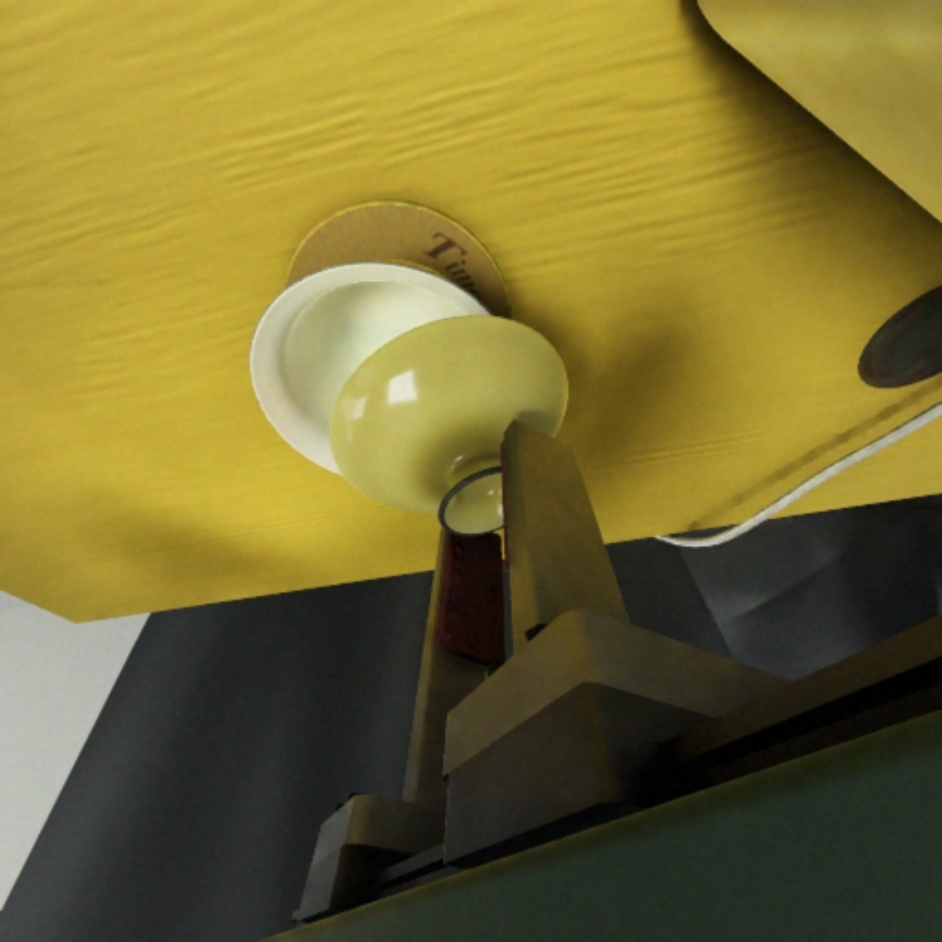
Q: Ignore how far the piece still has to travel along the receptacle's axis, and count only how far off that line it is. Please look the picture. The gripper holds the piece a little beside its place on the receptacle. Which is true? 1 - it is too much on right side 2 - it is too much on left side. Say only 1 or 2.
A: 1
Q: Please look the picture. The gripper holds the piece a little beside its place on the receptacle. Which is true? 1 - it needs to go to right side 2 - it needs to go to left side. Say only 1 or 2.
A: 2
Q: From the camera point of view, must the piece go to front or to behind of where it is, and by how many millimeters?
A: To behind, 5 mm
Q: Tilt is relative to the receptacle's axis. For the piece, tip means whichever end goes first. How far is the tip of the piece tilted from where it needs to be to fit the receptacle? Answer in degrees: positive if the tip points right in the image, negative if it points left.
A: -16°
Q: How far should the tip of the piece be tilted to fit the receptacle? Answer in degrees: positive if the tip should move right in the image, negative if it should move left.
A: +16°
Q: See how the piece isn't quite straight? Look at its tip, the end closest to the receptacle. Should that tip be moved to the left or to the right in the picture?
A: Right
